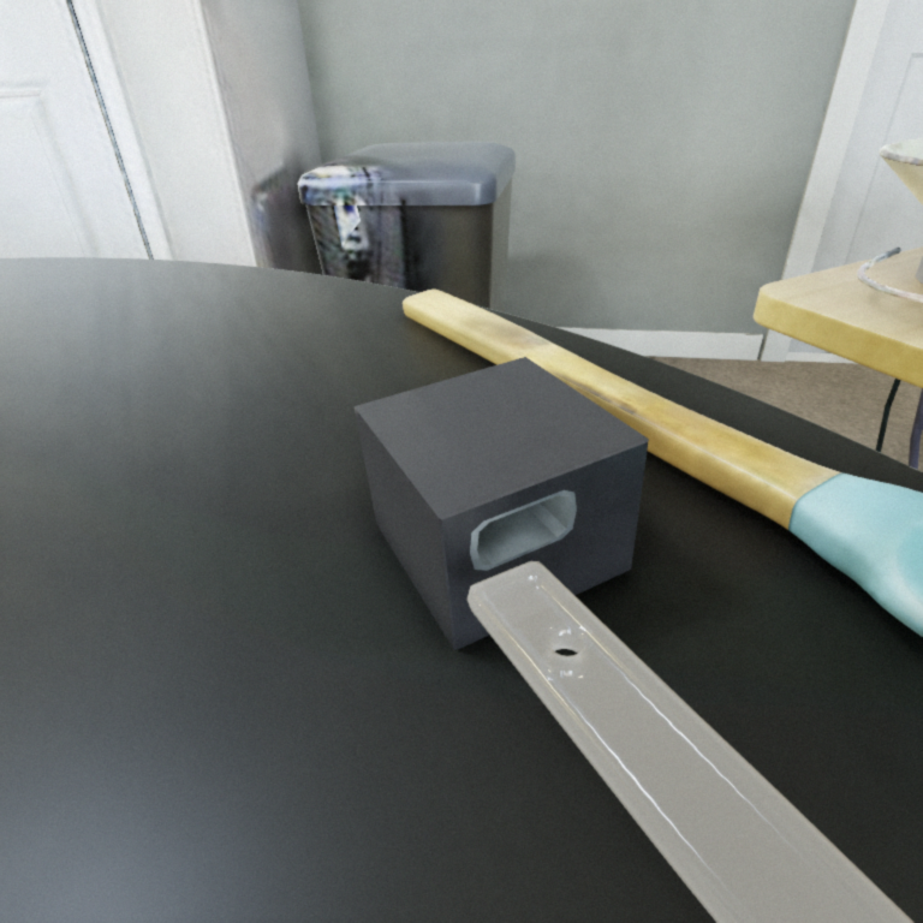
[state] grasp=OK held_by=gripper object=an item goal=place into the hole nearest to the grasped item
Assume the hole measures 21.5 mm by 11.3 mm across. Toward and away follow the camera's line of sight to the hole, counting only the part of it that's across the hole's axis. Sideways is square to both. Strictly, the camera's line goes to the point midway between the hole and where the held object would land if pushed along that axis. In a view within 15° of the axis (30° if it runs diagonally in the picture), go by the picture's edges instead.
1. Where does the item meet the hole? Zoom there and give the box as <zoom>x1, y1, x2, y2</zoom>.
<zoom>250, 390, 710, 850</zoom>
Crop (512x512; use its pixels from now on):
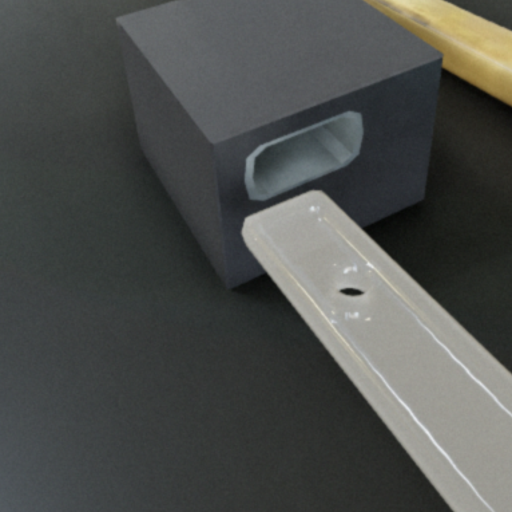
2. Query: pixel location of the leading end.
(279, 211)
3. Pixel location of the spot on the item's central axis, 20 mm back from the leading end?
(350, 292)
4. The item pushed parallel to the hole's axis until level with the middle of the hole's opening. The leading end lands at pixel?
(258, 184)
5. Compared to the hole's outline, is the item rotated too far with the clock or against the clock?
with
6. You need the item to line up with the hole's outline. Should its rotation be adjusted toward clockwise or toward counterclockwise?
It should be adjusted toward counterclockwise.
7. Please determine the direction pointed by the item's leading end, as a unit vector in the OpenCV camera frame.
[-0.46, -0.42, 0.78]
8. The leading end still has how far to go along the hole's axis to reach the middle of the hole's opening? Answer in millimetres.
7 mm
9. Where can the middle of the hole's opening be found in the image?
(306, 156)
